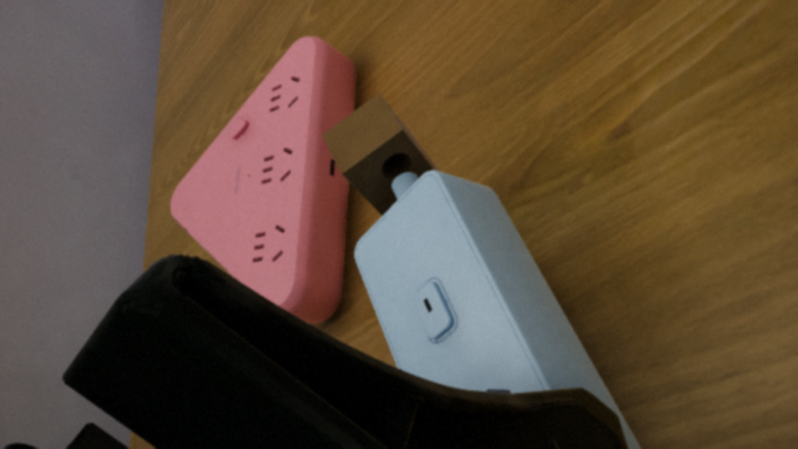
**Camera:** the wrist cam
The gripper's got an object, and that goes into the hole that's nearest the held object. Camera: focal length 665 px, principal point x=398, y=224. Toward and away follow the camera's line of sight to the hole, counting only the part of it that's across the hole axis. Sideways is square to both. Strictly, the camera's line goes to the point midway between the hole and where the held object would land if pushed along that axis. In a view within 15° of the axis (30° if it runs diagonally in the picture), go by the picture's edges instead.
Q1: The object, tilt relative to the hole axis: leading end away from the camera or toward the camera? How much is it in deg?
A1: toward, 11°
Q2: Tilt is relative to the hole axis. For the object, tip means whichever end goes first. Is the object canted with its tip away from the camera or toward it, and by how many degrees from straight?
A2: Tip toward the camera, 11°
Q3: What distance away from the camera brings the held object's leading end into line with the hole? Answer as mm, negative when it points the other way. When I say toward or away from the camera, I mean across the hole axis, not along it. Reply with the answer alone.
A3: -4
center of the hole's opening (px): x=396, y=166
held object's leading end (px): x=404, y=180
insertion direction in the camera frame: [-0.35, -0.64, 0.68]
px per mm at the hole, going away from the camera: 2.2
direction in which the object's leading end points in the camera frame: [-0.35, -0.77, 0.53]
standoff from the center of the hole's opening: 3 mm
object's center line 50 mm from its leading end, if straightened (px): x=466, y=287
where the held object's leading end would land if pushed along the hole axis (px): x=400, y=175
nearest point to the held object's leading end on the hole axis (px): x=400, y=171
